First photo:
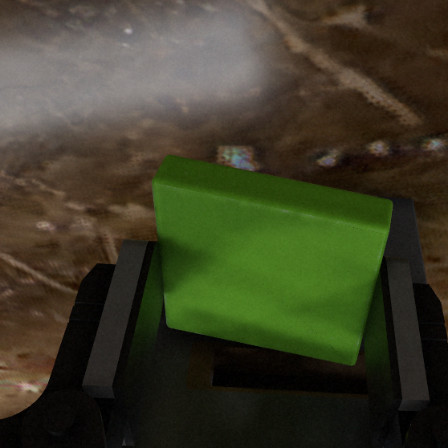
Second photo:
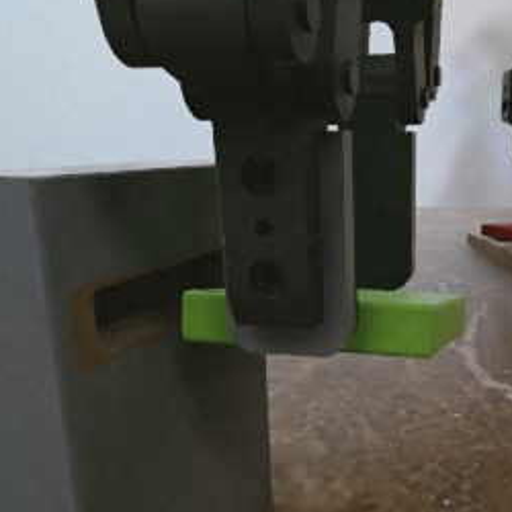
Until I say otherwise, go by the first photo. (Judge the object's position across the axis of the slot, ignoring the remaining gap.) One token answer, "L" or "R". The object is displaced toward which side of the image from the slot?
L
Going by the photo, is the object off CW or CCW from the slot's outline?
It's off 10° CW.
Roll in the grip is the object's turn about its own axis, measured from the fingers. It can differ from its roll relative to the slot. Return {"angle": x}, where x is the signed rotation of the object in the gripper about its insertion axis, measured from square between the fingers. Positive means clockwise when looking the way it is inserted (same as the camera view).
{"angle": 10}
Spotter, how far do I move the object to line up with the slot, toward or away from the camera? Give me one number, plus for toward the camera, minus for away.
+4.5 mm
